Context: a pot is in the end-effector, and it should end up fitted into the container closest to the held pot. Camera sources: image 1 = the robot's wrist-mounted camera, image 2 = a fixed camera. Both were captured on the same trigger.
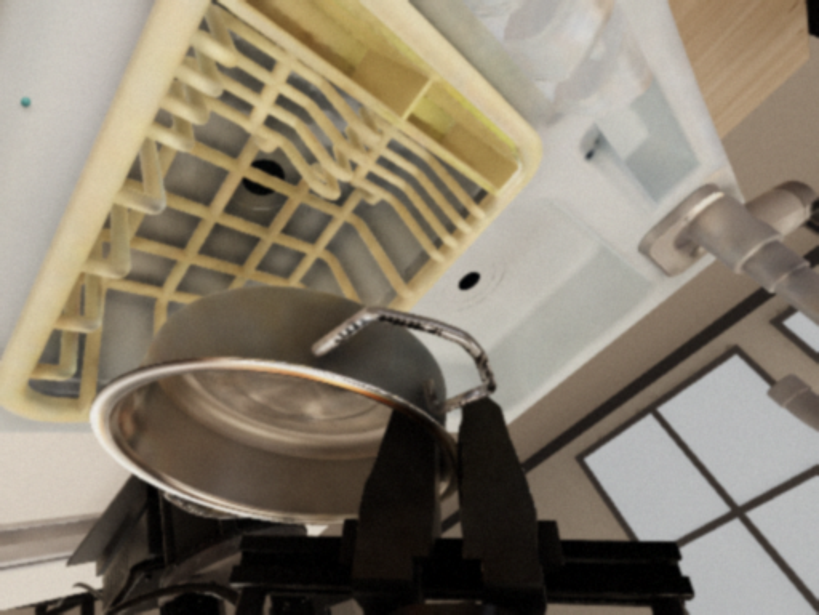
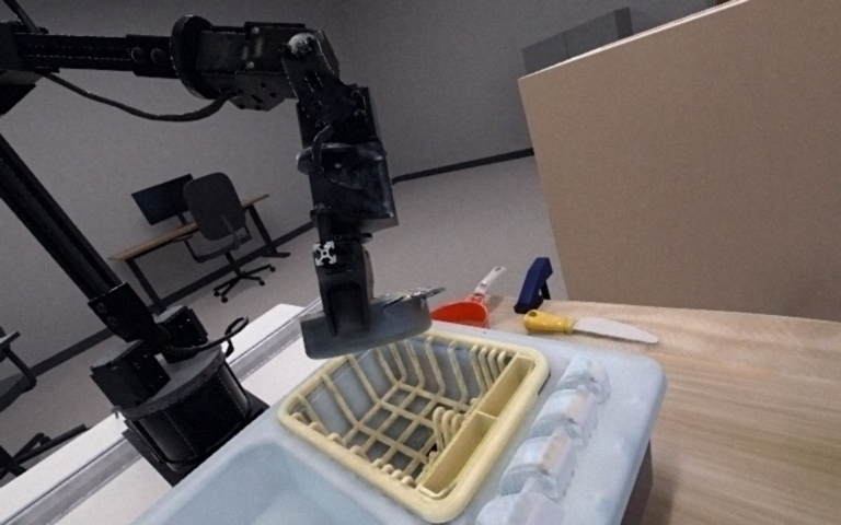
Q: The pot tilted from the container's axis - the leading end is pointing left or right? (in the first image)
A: Right
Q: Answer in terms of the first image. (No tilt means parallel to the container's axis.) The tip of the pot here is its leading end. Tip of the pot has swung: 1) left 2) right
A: 2
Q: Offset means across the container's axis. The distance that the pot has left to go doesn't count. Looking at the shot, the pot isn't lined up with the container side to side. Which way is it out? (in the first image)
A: Left
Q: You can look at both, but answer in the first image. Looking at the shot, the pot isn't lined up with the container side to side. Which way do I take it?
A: Right
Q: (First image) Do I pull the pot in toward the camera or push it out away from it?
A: Pull it in toward the camera, 7.6 mm.
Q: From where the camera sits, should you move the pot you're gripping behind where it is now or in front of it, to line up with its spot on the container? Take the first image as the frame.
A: In front
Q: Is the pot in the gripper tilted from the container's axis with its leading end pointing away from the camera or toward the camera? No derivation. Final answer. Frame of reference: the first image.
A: Away
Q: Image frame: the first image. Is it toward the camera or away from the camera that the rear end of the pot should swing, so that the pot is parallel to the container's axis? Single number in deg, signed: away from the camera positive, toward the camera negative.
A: 5
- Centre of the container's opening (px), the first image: [287, 281]
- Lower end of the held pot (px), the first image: [307, 377]
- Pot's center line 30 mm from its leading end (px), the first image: [285, 465]
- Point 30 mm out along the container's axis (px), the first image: [309, 344]
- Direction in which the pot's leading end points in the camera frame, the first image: [0.05, -0.73, 0.68]
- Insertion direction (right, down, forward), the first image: [-0.40, -0.72, 0.57]
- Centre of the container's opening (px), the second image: [400, 383]
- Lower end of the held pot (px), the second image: [372, 343]
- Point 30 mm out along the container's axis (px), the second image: [385, 351]
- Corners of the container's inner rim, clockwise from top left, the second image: [278, 409], [380, 322], [544, 354], [440, 507]
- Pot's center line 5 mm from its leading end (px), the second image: [370, 337]
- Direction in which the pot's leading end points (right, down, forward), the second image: [0.24, 0.97, -0.10]
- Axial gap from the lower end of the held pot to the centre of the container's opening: 36.9 mm
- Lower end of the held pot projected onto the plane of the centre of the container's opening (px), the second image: [390, 383]
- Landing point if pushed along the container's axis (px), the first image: [280, 298]
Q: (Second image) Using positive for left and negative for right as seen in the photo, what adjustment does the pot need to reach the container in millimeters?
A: -6.2 mm
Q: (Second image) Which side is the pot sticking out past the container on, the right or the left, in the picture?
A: left
